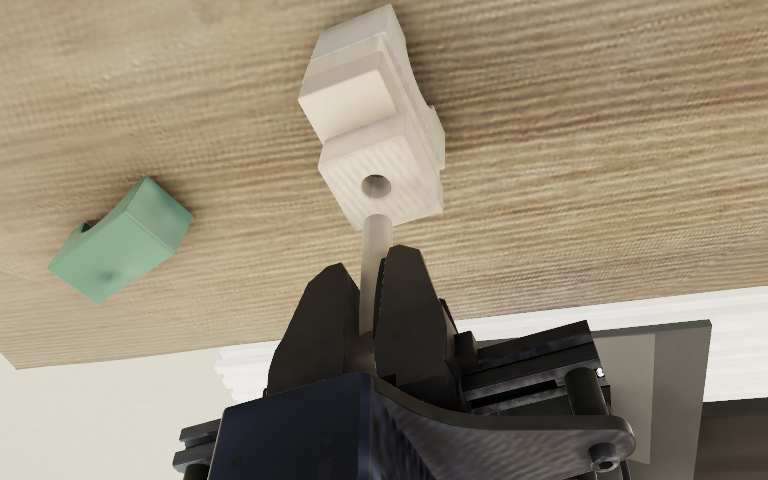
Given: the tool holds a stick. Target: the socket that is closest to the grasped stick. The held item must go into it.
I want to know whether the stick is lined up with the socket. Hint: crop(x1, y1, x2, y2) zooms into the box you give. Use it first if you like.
crop(330, 160, 490, 320)
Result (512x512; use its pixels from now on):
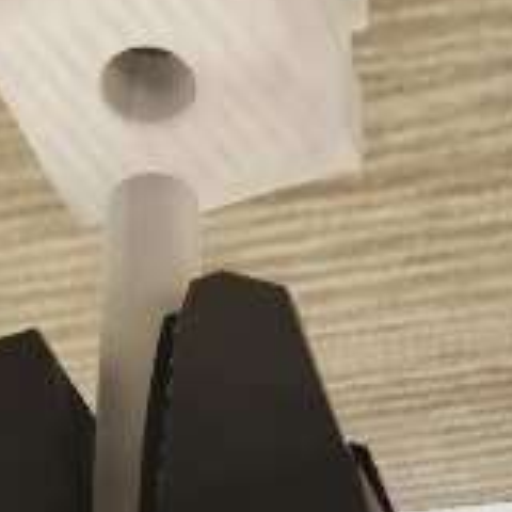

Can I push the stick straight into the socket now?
Not yet. Swing the stick's back end 4° left, pivoting on its leading end. Shift the stick 2 mm left and 3 mm closer to the camera. Then slide it straight in.
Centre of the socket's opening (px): (147, 89)
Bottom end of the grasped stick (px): (152, 208)
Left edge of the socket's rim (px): (99, 83)
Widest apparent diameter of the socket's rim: 96 px
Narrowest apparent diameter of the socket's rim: 78 px
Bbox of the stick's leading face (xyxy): [104, 170, 199, 245]
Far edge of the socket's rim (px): (142, 127)
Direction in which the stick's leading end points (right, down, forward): [0.00, -0.64, 0.77]
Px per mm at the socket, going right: 9.9
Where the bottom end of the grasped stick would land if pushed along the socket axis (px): (163, 114)
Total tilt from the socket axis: 4°
